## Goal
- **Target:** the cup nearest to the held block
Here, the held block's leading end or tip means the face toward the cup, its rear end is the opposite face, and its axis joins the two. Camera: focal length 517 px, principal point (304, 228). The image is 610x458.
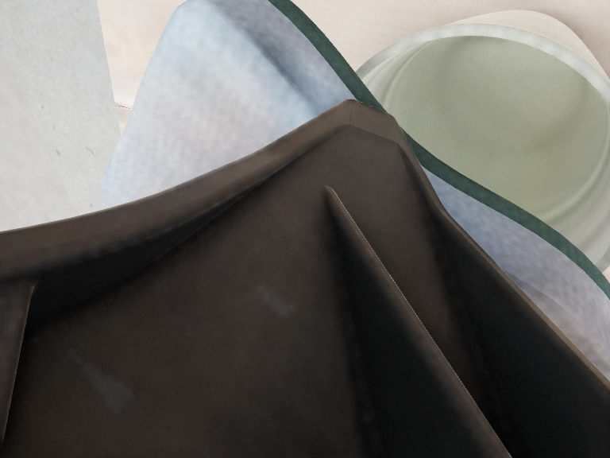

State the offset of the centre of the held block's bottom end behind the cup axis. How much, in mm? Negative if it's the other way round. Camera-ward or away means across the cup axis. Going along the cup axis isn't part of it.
16.9
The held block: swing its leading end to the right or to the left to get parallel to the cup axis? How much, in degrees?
2° right
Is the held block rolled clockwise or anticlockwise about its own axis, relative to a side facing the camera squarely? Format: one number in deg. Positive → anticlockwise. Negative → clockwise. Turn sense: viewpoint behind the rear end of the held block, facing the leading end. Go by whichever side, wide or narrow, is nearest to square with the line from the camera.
-13
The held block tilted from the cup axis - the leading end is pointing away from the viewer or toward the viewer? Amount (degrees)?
1° toward
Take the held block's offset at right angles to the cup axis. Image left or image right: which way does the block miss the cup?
Image left
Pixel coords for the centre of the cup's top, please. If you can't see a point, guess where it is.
(459, 189)
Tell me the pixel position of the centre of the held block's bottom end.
(361, 224)
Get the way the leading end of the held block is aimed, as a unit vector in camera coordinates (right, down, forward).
[0.41, -0.53, 0.74]
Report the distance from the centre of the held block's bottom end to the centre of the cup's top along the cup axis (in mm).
10.4
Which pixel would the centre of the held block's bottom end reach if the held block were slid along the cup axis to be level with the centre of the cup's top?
(375, 205)
